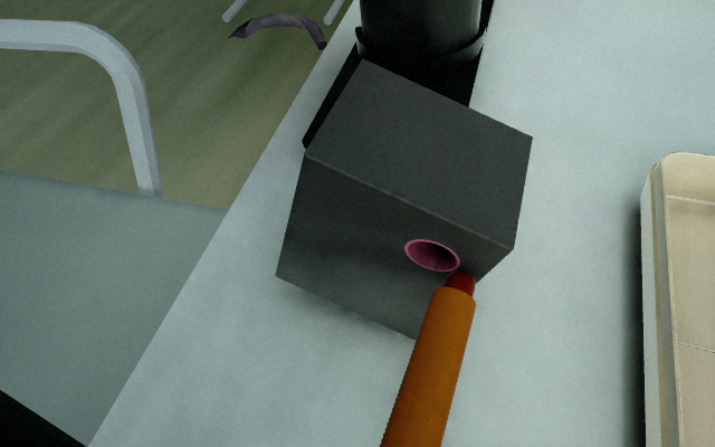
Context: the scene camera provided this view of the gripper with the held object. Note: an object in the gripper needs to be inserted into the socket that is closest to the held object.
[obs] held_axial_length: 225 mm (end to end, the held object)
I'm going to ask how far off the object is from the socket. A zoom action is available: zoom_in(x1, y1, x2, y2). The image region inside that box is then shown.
zoom_in(340, 190, 570, 420)
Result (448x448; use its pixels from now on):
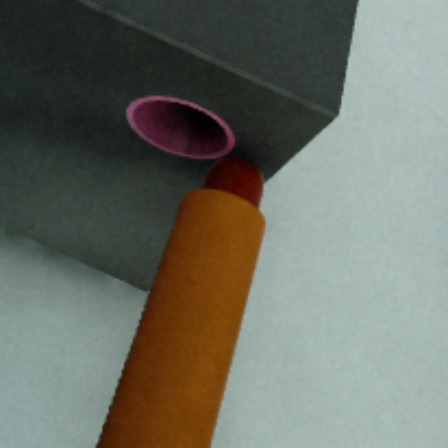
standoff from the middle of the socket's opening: 1 mm
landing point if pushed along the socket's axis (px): [241, 162]
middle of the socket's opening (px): [179, 128]
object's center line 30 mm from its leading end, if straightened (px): [183, 398]
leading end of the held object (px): [239, 169]
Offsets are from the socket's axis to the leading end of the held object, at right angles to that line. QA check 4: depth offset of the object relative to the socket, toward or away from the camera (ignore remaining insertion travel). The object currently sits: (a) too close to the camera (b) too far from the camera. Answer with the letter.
b
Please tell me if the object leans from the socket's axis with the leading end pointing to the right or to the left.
right
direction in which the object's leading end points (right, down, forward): [0.38, -0.63, 0.68]
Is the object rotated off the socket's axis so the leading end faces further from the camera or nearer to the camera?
further
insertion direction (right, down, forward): [0.33, -0.74, 0.59]
